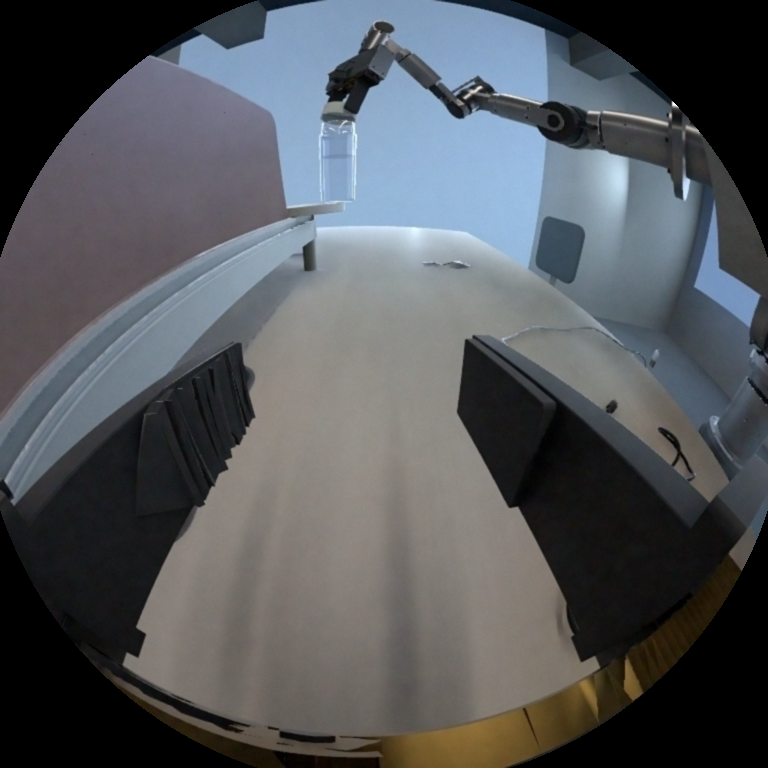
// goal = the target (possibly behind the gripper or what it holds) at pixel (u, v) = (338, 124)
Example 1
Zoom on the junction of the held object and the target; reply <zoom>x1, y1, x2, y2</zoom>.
<zoom>290, 60, 390, 160</zoom>
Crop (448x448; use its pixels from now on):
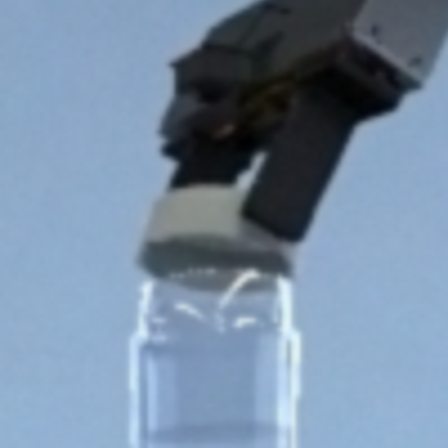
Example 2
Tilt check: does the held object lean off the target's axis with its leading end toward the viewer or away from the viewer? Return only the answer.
toward
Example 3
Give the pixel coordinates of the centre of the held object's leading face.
[215, 265]
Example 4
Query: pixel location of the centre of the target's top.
[216, 287]
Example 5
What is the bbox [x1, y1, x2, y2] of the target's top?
[139, 270, 291, 303]
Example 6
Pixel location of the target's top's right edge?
[292, 286]
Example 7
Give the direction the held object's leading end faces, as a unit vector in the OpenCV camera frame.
[-0.17, 0.87, 0.46]
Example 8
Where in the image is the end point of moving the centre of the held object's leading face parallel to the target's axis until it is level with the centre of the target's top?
[215, 288]
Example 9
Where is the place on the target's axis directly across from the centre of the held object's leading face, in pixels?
[216, 265]
